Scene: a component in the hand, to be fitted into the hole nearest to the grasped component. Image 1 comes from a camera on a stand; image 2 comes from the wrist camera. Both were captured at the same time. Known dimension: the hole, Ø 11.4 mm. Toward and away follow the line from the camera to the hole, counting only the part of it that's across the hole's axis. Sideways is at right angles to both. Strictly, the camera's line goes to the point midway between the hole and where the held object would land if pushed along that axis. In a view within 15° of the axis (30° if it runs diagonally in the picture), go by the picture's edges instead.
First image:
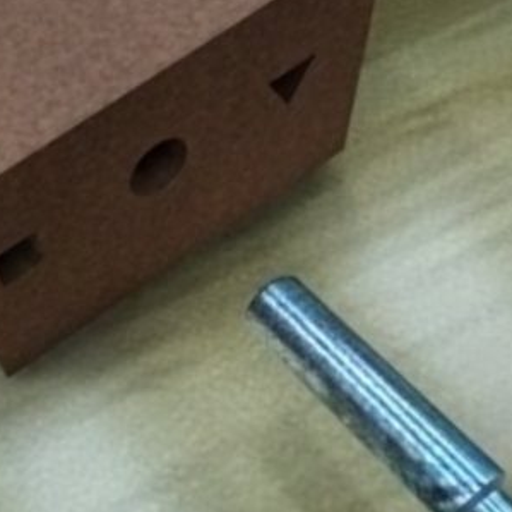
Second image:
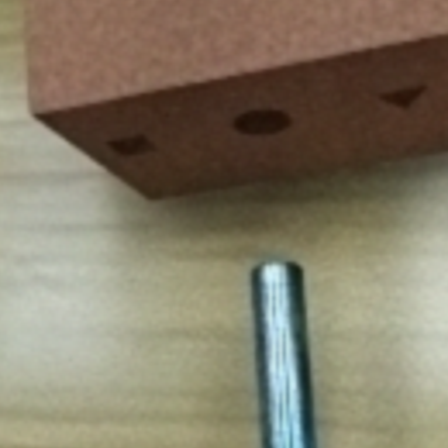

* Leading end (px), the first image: [269, 300]
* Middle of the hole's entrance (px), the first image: [158, 168]
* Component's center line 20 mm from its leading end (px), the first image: [364, 392]
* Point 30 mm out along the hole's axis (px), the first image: [280, 297]
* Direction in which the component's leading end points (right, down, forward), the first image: [-0.57, -0.68, 0.47]
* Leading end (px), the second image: [276, 269]
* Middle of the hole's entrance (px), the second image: [262, 122]
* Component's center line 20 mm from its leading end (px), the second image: [283, 371]
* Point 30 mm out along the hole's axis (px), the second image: [274, 275]
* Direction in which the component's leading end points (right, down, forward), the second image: [-0.08, -0.98, 0.19]
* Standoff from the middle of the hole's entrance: 28.2 mm
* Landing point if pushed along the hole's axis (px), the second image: [264, 129]
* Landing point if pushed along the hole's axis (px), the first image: [158, 181]
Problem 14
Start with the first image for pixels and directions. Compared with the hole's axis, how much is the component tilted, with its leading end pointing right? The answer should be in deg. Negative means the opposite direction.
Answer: -3
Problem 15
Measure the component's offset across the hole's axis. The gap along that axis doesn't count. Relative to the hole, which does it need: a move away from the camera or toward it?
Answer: toward
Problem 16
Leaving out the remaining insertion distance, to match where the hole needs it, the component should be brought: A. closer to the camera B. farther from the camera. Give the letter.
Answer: A
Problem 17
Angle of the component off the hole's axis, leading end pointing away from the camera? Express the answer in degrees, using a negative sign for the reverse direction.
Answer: 4
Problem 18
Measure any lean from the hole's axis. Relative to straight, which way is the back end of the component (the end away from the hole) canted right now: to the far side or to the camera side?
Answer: Camera side
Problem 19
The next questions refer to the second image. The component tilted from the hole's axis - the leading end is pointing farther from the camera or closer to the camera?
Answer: Farther
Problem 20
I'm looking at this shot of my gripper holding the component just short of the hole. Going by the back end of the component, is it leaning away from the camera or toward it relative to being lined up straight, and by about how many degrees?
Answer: Toward the camera, 5°
